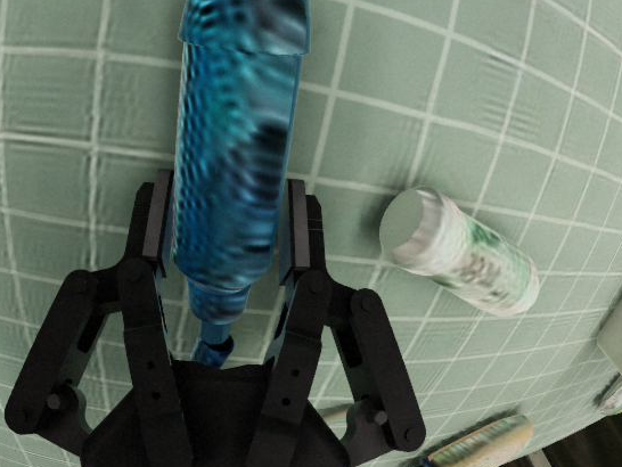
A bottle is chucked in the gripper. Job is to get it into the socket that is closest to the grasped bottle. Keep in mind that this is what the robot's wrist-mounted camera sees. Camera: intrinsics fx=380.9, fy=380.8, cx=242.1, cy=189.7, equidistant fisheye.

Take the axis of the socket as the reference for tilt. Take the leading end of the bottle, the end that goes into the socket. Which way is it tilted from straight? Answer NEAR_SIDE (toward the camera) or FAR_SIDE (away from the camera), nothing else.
FAR_SIDE
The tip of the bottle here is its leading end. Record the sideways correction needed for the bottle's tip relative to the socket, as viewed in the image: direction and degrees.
Left, 13°
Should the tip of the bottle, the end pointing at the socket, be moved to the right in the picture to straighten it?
No
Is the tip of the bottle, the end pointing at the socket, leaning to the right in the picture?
Yes
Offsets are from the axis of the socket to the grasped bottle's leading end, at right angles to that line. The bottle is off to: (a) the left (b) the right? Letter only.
a
